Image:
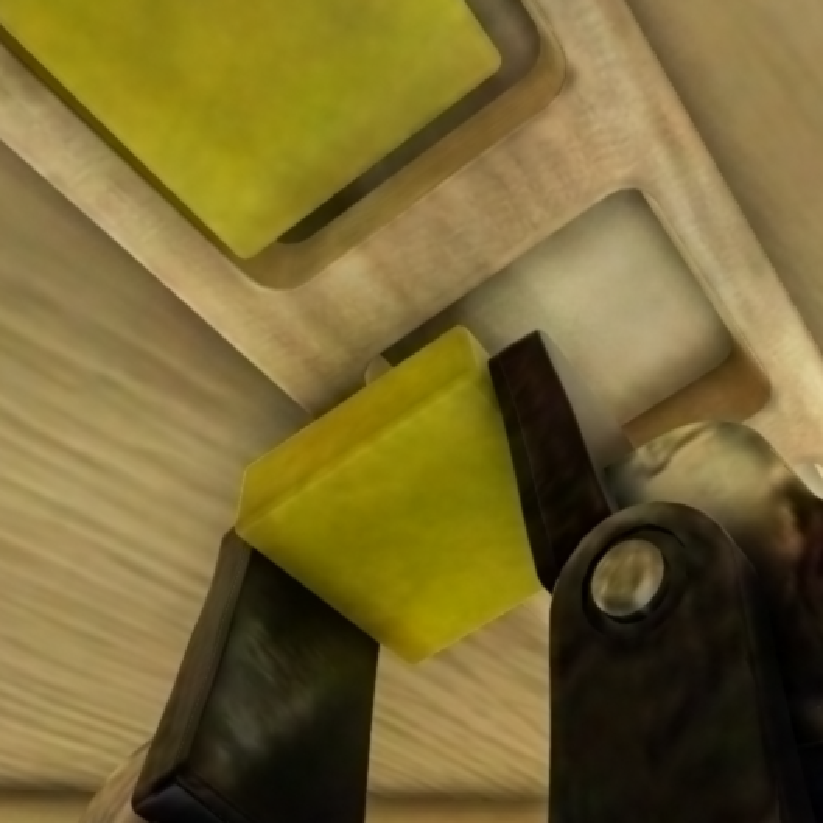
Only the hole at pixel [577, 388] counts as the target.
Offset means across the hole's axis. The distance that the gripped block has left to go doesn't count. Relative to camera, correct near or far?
Near
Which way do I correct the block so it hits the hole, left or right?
right
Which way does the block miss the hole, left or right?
left
